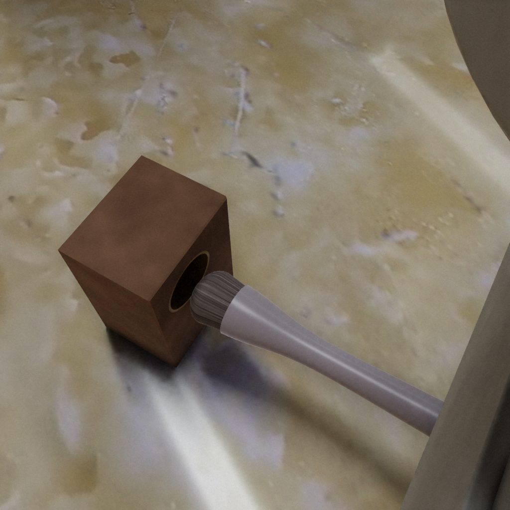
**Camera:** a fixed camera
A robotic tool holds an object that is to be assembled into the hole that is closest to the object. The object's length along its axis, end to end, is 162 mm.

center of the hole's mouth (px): (189, 281)
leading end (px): (196, 288)
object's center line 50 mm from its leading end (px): (351, 372)
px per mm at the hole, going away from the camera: 1.2
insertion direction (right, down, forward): [-0.86, -0.44, 0.26]
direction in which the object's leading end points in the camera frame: [-0.86, -0.44, 0.27]
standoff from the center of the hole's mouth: 2.3 mm
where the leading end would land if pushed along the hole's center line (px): (190, 284)
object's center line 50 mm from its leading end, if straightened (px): (351, 372)

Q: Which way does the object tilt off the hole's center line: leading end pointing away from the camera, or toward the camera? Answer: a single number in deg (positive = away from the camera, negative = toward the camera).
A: 1
